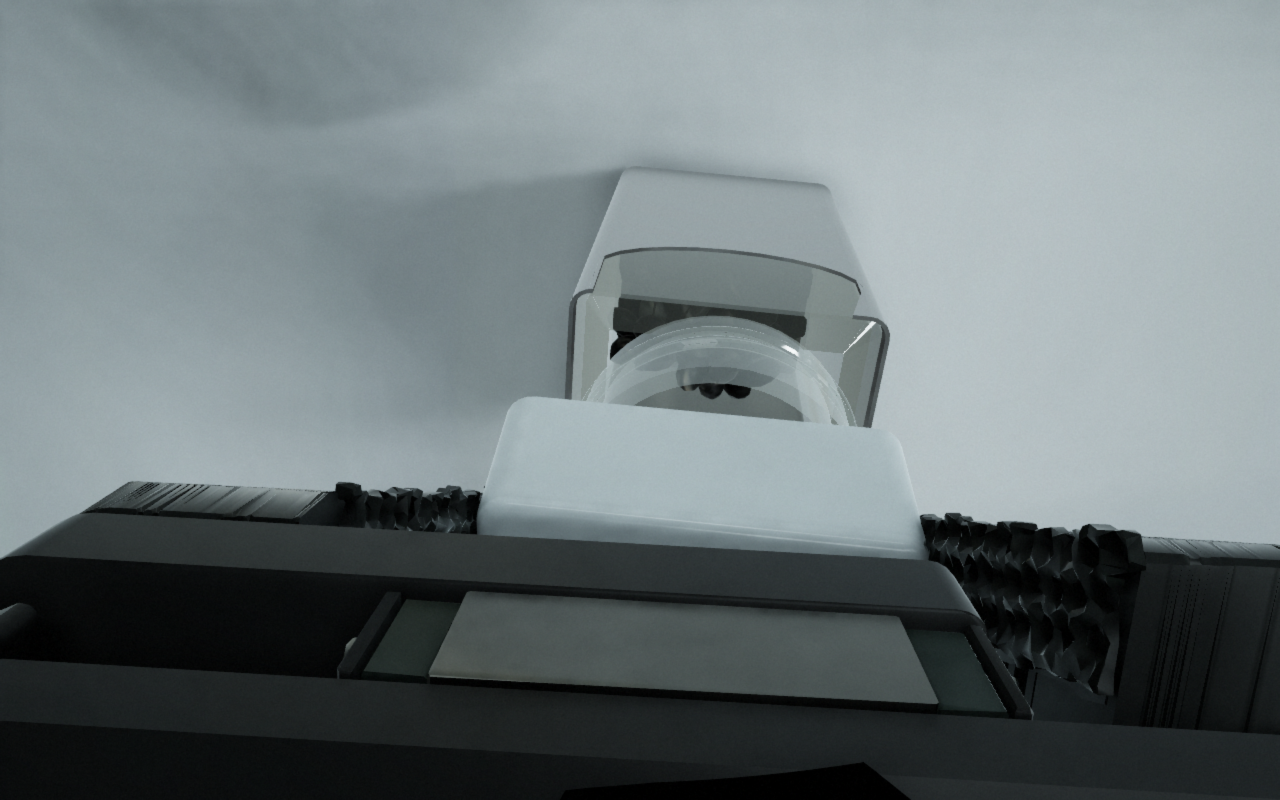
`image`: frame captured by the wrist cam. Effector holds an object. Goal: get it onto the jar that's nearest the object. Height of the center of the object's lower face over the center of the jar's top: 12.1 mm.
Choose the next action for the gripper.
Swing the object's tail end 9.0 deg to the near side, pivoting on its leading end. Move the object 4.0 mm right and 3.1 mm to the near side. Then slide it straight on.
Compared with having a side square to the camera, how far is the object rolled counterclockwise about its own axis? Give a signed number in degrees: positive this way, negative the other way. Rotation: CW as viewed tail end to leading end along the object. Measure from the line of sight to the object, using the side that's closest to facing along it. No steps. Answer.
-4.2
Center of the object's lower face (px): (686, 556)
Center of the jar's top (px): (712, 501)
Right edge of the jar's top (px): (863, 508)
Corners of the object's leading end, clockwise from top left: (506, 392), (908, 430), (832, 687), (510, 656)
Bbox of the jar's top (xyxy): [567, 370, 860, 617]
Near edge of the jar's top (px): (717, 365)
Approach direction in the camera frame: [0.08, -0.44, 0.89]
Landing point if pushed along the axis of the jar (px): (689, 515)
